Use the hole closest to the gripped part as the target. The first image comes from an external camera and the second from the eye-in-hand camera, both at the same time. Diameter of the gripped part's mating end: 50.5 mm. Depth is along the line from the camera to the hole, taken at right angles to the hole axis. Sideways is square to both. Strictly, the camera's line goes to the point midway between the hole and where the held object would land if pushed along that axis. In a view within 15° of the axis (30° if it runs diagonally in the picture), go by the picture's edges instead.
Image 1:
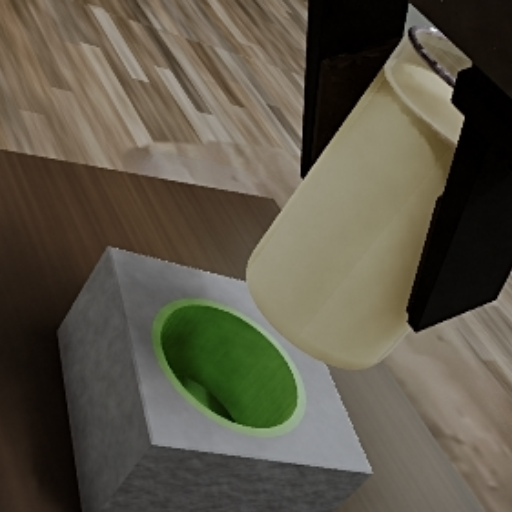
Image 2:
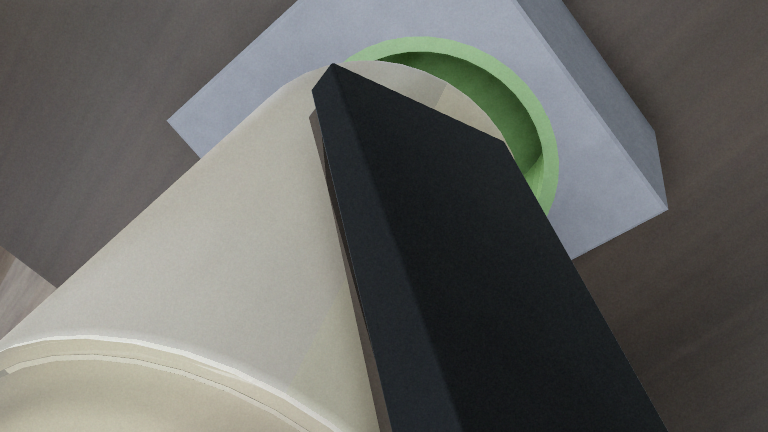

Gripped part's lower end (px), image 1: [314, 309]
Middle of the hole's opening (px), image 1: [231, 363]
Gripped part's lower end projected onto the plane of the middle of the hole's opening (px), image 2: [421, 124]
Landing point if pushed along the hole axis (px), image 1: [255, 380]
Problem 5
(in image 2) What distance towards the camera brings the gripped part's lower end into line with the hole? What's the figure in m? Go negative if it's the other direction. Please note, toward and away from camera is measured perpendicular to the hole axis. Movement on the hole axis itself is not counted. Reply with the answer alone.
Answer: -0.008
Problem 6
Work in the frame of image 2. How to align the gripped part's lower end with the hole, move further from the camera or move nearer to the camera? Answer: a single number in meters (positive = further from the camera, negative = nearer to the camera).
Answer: +0.008
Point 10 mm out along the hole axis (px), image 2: [415, 185]
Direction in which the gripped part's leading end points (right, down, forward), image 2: [0.24, -0.48, 0.84]
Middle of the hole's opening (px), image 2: [425, 166]
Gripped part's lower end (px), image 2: [381, 195]
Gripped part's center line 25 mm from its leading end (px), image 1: [361, 250]
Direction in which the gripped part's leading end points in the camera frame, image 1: [-0.48, 0.71, 0.52]
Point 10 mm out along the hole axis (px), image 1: [246, 343]
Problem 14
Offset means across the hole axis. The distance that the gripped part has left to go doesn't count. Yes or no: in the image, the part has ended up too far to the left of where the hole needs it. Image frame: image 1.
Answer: No
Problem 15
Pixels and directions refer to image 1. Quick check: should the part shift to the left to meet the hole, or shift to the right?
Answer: It should shift to the left.
